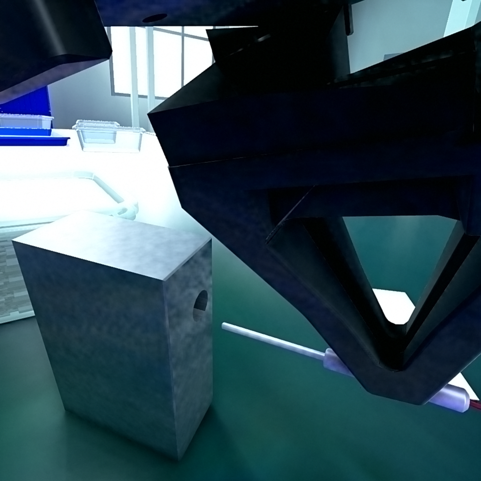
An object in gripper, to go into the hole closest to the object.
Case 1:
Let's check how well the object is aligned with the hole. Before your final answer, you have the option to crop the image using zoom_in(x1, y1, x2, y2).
zoom_in(150, 250, 320, 420)
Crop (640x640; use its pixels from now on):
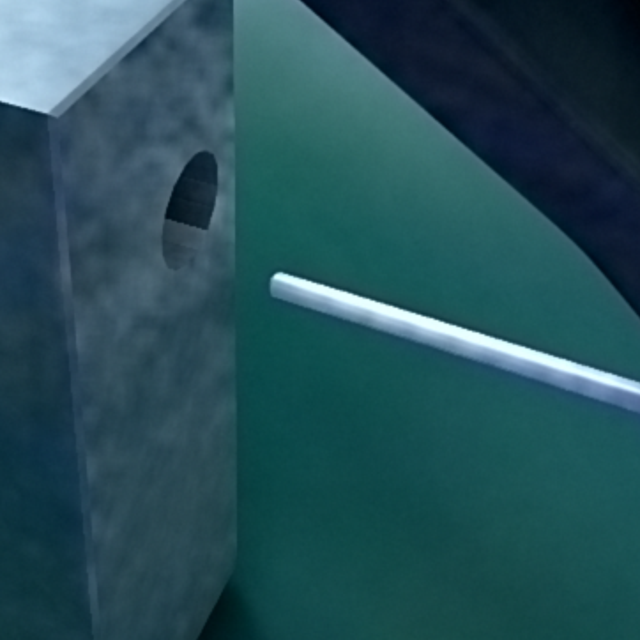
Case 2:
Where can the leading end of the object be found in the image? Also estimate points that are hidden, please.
[272, 283]
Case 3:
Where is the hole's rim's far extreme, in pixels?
[212, 216]
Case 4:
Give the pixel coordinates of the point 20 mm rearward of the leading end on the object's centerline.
[471, 346]
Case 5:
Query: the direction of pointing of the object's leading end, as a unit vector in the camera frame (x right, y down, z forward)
[-0.89, -0.16, 0.44]
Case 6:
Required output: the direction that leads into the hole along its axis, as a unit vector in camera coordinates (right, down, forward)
[-0.93, -0.19, 0.31]
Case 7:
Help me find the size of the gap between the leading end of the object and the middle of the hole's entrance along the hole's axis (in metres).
0.010
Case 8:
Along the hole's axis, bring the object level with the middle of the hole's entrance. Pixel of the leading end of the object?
[179, 255]
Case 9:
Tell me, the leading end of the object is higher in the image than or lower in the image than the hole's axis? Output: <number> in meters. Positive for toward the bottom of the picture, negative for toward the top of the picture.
0.004
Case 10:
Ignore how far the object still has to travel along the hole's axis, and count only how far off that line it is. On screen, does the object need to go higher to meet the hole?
Yes
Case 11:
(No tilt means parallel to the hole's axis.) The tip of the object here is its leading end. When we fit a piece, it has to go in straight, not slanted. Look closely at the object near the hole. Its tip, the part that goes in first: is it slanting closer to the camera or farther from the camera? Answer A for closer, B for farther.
B
